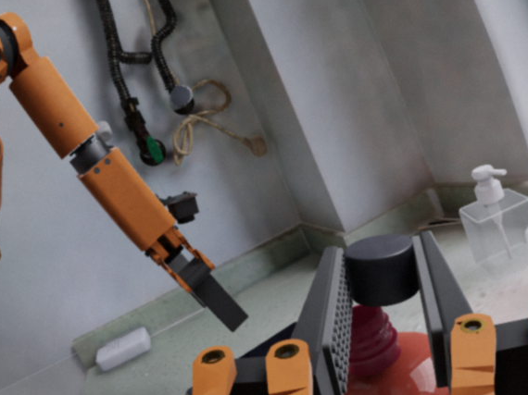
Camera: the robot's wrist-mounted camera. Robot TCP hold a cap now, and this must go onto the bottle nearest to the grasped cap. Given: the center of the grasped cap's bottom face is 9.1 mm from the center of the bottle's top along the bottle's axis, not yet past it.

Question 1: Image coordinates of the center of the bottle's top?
(355, 317)
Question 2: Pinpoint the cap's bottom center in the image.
(385, 291)
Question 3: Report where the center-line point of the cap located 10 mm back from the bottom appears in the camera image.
(381, 267)
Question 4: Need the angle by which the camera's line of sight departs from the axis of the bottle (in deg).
64.2 degrees
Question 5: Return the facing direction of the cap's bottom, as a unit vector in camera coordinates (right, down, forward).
[0.19, 0.97, 0.18]
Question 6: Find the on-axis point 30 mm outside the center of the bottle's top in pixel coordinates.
(327, 251)
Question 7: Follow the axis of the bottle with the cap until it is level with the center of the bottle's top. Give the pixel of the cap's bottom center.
(393, 311)
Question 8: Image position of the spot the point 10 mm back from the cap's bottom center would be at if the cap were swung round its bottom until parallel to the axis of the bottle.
(376, 268)
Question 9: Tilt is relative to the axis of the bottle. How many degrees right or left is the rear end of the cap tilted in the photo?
11.5° right.
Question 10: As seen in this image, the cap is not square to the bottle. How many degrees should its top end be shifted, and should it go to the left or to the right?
11.5 degrees, to the left
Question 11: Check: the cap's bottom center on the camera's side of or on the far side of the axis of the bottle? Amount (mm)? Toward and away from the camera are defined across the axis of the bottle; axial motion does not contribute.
camera's side, 8.3 mm
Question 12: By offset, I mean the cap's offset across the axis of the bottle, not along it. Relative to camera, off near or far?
Near
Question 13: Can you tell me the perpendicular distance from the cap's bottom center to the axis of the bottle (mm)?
16.8 mm
